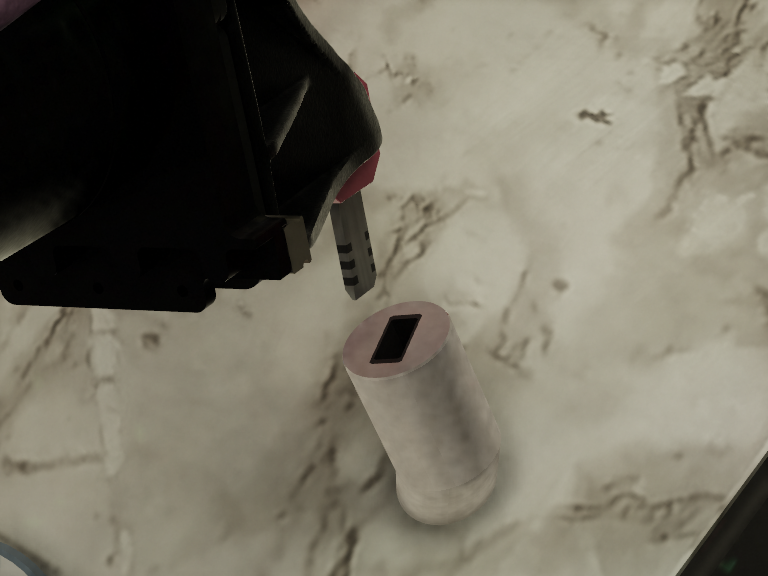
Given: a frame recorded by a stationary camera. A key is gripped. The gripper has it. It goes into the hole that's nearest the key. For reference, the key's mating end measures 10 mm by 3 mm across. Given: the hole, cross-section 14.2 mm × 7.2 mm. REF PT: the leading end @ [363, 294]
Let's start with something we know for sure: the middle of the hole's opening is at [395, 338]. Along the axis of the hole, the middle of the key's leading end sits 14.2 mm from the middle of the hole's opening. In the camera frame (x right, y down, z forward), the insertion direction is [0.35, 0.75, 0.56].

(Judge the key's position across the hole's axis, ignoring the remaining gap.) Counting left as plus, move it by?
-2 mm
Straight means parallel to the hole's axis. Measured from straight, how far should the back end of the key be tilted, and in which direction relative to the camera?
13.0°, toward the camera
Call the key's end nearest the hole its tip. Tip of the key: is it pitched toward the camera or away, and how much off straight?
Toward, 13.0°
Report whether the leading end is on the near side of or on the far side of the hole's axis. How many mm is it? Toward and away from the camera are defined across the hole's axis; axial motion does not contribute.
2 mm to the far side
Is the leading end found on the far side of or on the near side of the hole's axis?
far side
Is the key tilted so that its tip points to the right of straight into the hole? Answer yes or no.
no
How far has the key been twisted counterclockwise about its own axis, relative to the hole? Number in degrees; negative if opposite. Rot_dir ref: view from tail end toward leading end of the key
-7.5
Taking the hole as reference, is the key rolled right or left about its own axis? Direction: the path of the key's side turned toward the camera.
left
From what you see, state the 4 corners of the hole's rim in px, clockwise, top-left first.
[391, 319], [418, 317], [400, 358], [373, 359]
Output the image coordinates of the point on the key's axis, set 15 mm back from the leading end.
[351, 233]
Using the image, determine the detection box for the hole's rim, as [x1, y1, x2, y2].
[373, 317, 418, 359]
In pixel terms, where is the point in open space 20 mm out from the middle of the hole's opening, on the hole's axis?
[365, 274]
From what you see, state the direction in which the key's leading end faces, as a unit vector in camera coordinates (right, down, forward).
[0.18, 0.92, 0.35]
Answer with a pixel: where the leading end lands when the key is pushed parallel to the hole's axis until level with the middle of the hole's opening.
[384, 339]
